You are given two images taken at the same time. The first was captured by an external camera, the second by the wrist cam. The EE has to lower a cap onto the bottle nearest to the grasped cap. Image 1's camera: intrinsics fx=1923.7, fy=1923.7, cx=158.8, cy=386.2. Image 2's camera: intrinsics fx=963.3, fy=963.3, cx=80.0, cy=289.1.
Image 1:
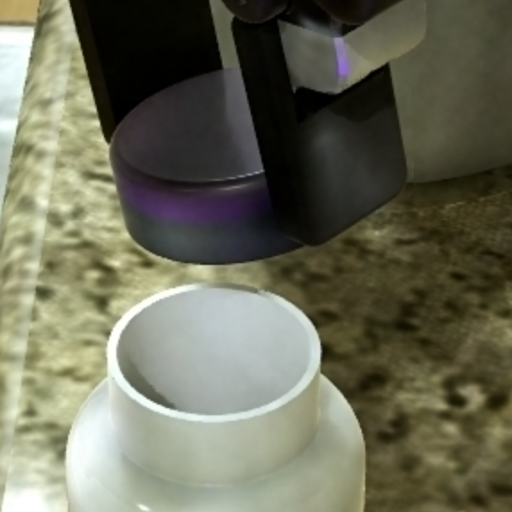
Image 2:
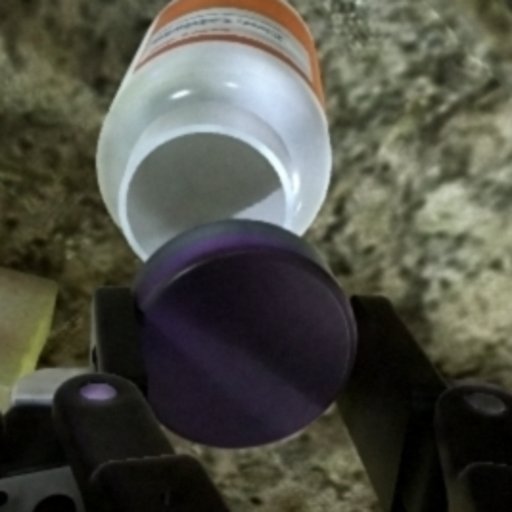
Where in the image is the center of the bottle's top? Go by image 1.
(213, 349)
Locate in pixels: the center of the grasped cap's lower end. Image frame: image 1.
(247, 197)
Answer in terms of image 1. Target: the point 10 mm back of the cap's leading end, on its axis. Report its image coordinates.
(236, 142)
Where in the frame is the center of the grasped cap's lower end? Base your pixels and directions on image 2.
(230, 319)
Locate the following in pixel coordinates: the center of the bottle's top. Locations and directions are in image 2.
(204, 208)
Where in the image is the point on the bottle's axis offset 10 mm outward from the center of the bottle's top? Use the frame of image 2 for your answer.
(201, 229)
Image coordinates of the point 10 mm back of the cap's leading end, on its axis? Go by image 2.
(239, 345)
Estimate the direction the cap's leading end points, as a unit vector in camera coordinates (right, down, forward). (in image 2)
[-0.02, -0.42, 0.91]
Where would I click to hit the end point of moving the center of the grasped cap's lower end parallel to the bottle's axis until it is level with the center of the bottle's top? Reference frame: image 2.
(233, 270)
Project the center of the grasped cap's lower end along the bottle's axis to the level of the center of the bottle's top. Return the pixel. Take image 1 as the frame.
(247, 295)
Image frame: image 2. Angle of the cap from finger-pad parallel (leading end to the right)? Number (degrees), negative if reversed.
-1
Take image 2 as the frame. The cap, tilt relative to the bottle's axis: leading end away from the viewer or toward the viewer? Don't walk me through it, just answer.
away
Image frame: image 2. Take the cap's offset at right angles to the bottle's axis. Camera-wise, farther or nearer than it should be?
Farther
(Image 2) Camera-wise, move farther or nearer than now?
Nearer
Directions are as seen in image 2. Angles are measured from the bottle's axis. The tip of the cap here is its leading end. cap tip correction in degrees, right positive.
11
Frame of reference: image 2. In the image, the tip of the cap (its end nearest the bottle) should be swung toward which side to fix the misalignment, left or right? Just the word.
right
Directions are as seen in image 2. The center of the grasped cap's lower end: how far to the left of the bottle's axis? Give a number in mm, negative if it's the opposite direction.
-7.0
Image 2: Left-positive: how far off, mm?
-7.0 mm
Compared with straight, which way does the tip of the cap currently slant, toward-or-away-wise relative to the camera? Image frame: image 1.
Toward the camera
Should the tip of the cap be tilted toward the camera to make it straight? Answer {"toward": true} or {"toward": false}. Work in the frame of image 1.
{"toward": false}
